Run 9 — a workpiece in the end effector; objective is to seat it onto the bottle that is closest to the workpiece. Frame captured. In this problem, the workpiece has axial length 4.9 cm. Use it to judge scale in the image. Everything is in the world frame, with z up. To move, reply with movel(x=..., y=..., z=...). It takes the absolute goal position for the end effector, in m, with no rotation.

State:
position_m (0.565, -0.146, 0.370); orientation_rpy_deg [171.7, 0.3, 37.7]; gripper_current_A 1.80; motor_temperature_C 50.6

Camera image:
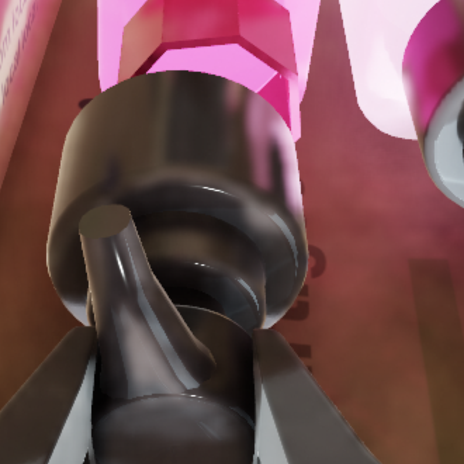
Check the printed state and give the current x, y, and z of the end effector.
(0.565, -0.146, 0.370)
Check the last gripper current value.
1.80 A
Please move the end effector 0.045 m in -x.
movel(x=0.520, y=-0.146, z=0.370)
